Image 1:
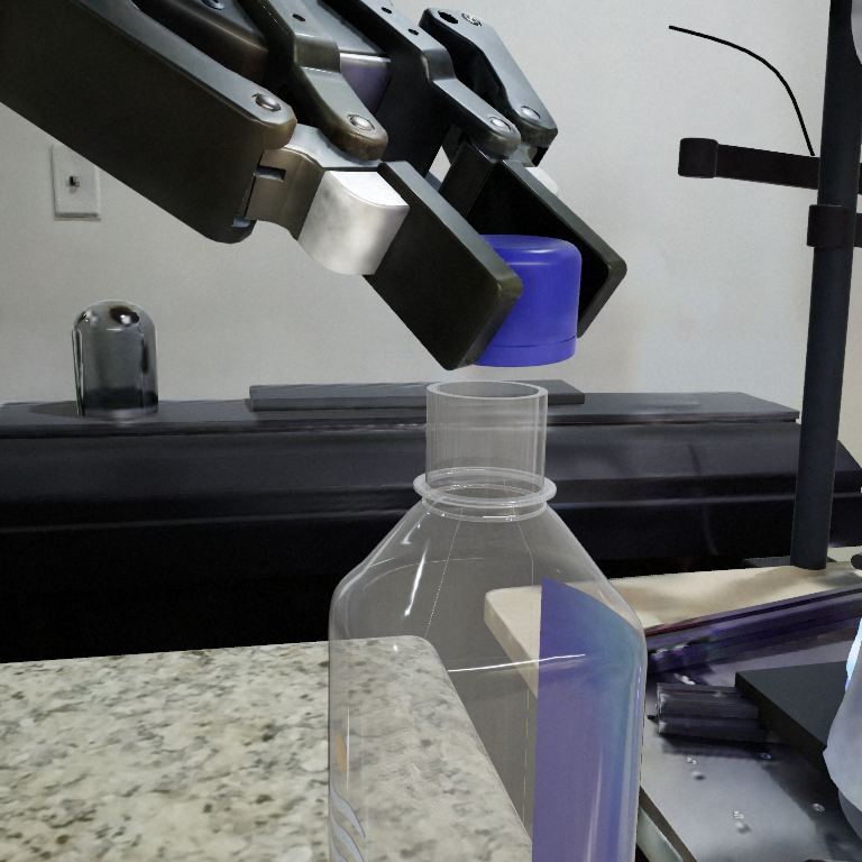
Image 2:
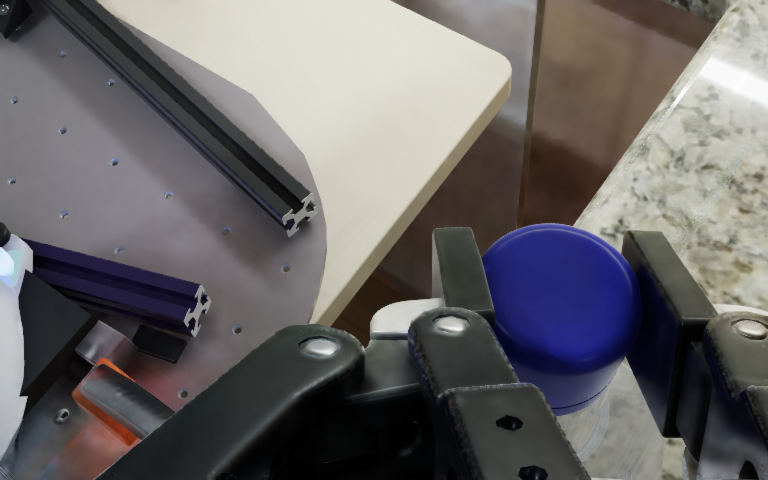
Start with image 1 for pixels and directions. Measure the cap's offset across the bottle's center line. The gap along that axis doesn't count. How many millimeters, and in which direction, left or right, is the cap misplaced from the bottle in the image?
2.9 mm, right
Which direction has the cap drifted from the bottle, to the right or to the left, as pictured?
It has drifted to the right.
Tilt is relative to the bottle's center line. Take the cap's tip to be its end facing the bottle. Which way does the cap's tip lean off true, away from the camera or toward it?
Away
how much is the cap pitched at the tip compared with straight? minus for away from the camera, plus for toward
-6.7°
